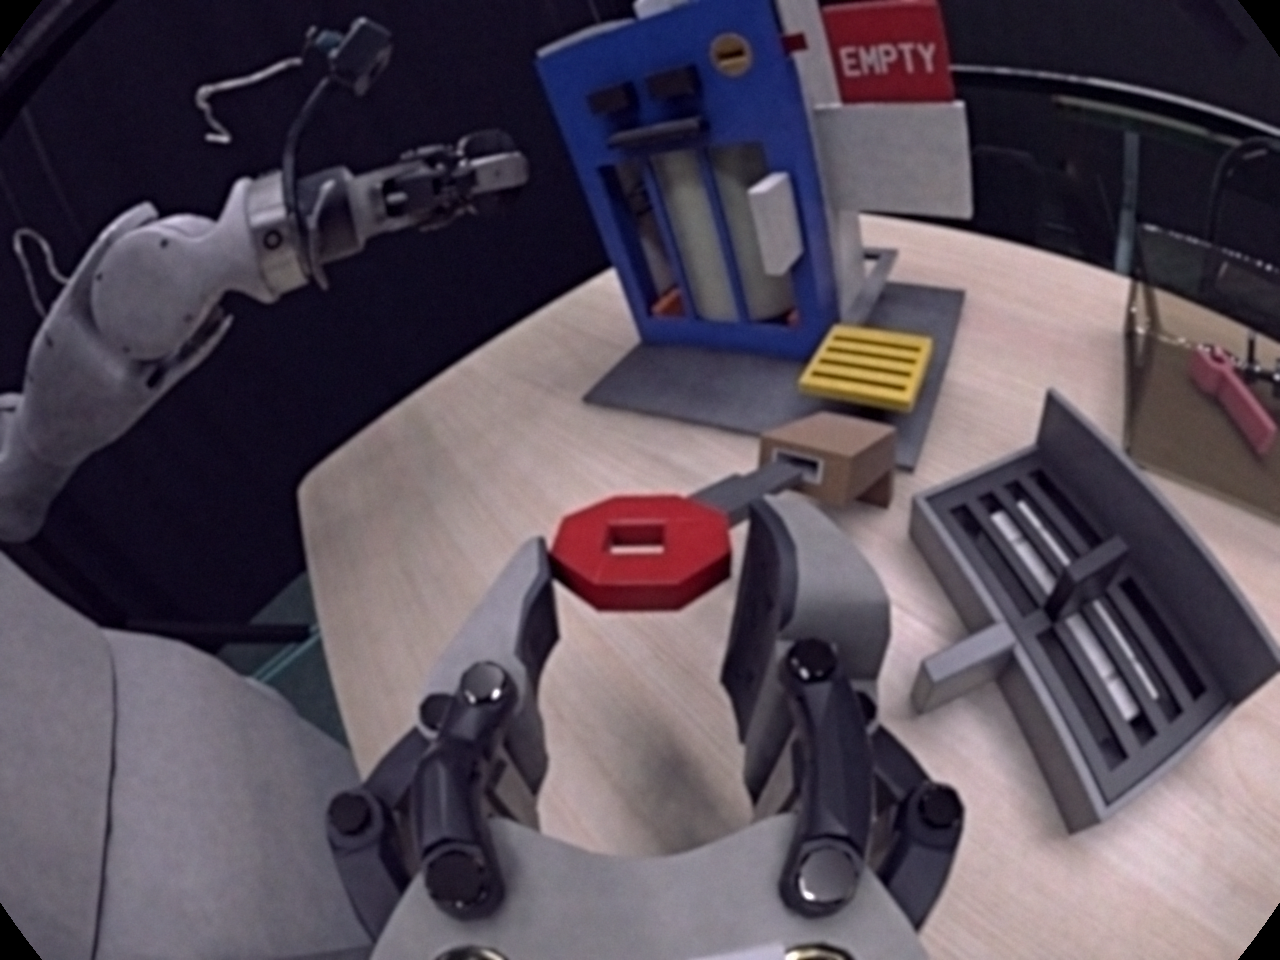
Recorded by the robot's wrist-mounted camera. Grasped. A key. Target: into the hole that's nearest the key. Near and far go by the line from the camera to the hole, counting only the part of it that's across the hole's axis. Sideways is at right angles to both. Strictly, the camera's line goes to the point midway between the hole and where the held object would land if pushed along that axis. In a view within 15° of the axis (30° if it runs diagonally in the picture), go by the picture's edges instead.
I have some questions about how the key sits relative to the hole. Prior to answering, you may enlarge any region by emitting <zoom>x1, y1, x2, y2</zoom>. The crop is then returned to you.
<zoom>650, 380, 870, 600</zoom>
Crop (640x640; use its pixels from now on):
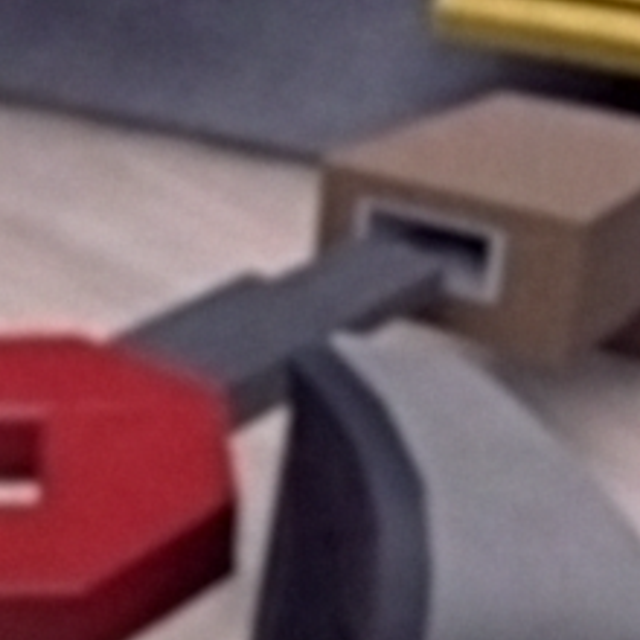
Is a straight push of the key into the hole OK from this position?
No. Swing the key's tail end 8.5° toward the viewer, pivoting on its leading end. Then slide it straight in.
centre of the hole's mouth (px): (426,249)
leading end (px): (410,258)
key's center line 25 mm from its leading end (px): (273,331)
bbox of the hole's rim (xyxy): [361, 204, 494, 296]
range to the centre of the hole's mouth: 17.7 cm
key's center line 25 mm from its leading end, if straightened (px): (298,316)
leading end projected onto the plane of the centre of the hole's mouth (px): (429,249)
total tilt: 8.5°
